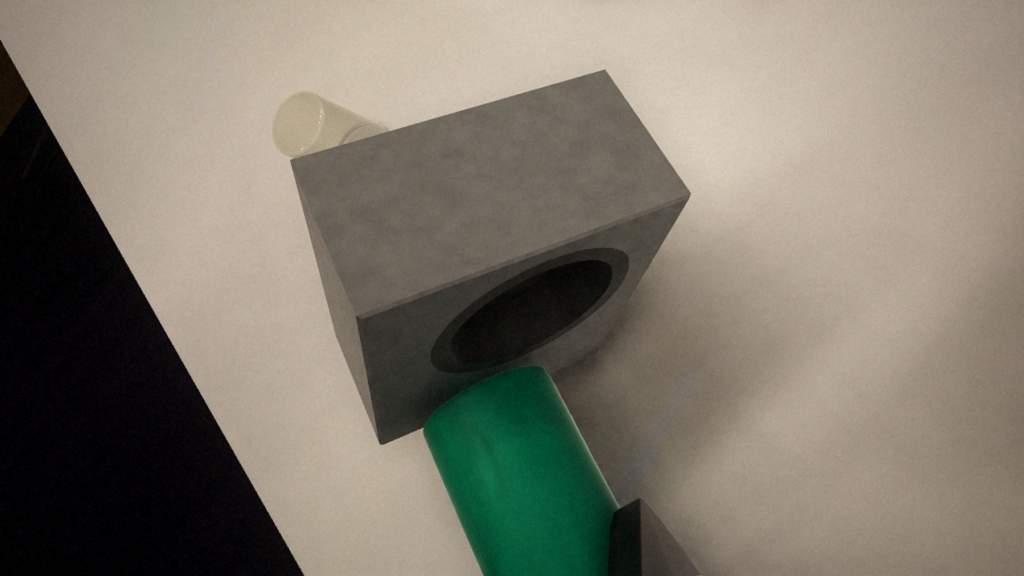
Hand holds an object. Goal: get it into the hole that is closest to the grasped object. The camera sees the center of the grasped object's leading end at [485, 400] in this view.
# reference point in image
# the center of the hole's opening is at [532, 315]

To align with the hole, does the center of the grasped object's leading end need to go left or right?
Right

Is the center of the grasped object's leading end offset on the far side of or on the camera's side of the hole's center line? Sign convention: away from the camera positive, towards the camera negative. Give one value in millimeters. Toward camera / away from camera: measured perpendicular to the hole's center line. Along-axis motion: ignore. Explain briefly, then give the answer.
Leading end at [485, 400], hole at [532, 315]
Gap along the axis ≈ 5.5 mm
Pushed straight in, it lands at [475, 379]
Its miss has a component of 30.5 px away from the camera
Scale that way ≈ 1.44 px/mm
Offset = 30.5 / 1.44 = 21.2 mm
Answer: 21.2

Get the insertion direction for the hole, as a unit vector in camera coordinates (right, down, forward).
[-0.44, -0.82, 0.37]

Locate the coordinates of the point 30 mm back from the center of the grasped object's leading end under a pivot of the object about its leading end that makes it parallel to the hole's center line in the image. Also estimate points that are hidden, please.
[546, 528]
